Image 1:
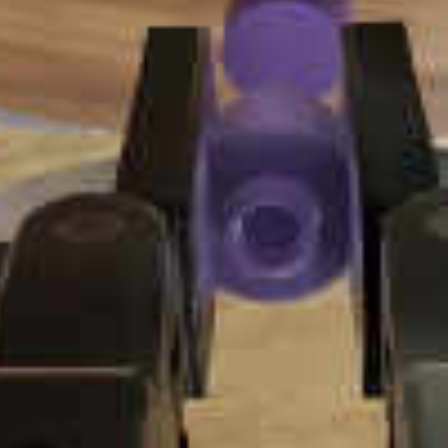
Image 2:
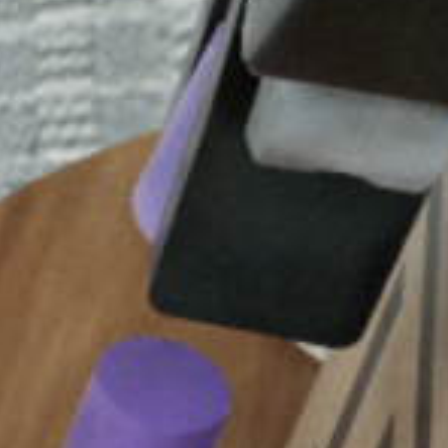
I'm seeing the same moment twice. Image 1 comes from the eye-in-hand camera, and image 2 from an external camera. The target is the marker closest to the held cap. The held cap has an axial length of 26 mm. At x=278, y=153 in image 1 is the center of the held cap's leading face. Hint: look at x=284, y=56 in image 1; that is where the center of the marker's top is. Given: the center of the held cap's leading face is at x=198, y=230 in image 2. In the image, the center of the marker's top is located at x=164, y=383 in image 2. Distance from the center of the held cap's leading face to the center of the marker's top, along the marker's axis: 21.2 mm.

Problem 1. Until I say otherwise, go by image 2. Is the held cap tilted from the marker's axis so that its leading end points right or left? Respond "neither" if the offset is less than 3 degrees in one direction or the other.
Left
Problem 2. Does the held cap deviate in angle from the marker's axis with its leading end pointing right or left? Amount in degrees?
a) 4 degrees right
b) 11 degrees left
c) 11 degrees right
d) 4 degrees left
b
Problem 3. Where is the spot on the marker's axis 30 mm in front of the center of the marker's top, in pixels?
x=246, y=168
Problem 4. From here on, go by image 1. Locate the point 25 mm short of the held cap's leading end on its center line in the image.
x=274, y=231
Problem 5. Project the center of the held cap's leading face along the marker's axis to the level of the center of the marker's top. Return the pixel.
x=282, y=73
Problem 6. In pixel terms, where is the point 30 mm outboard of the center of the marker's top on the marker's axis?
x=277, y=173
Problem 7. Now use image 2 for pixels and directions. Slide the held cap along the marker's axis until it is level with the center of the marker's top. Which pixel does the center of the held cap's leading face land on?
x=143, y=376
